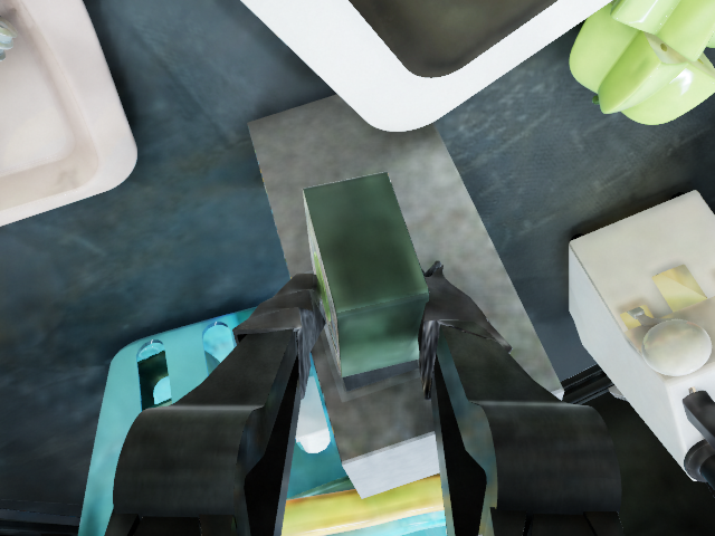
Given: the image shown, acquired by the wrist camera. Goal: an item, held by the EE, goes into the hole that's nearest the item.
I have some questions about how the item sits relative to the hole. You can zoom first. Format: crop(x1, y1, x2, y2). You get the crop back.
crop(270, 210, 500, 440)
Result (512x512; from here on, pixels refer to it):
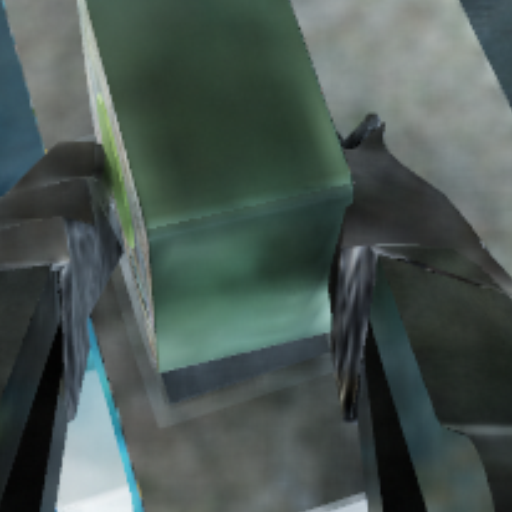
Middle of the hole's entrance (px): [209, 245]
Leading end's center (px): [206, 224]
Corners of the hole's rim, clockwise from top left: [87, 152], [251, 99], [344, 347], [162, 407]
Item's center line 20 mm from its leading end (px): [206, 143]
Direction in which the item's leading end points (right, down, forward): [0.01, 0.52, 0.86]
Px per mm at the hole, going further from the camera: 6.9
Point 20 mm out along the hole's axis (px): [187, 169]
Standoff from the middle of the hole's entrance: 5.3 mm
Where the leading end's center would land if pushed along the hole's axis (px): [212, 242]
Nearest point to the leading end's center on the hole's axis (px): [203, 226]

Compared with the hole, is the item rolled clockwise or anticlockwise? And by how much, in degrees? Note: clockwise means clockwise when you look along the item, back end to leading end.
Clockwise, 2 deg

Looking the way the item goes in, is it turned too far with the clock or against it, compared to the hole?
With it

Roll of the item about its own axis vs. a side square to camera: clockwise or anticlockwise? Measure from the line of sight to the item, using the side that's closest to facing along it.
Anticlockwise

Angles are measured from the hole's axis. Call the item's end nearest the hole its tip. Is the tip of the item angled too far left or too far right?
Too far left

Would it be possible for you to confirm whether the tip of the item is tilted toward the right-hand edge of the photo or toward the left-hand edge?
It is tilted toward the left-hand edge.

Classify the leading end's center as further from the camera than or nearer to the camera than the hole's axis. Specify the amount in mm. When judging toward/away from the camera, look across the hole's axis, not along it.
Further, 0.2 mm

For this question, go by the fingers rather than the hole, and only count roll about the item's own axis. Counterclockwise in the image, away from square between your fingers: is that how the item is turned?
Yes

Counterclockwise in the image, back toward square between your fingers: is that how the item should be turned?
No
